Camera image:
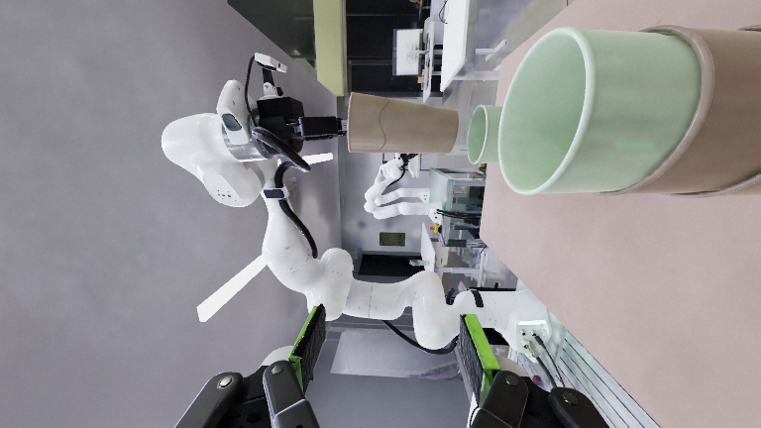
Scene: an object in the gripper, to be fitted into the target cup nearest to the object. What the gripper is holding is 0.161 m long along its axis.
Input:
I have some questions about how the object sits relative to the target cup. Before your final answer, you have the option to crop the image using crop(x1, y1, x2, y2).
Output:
crop(300, 10, 540, 250)
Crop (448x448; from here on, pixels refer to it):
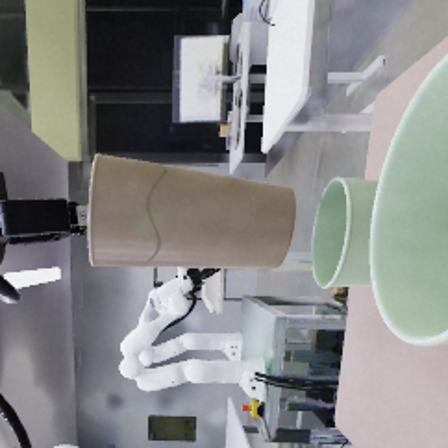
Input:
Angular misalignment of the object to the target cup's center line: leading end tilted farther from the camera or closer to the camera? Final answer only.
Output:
farther
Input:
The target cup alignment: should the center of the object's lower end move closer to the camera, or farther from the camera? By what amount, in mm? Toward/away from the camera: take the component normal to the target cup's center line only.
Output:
Unclear from this view: somewhere between 17.0 mm closer and 4.0 mm farther. A closer look or another angle would help.
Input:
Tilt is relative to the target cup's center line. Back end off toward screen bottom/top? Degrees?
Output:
Toward screen top, 4°
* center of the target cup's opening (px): (327, 234)
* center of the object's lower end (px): (283, 229)
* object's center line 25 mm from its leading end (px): (254, 226)
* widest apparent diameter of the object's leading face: 83 px
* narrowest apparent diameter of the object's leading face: 21 px
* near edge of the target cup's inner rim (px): (345, 235)
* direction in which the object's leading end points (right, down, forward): [1.00, 0.08, 0.03]
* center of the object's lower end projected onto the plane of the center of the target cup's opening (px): (327, 229)
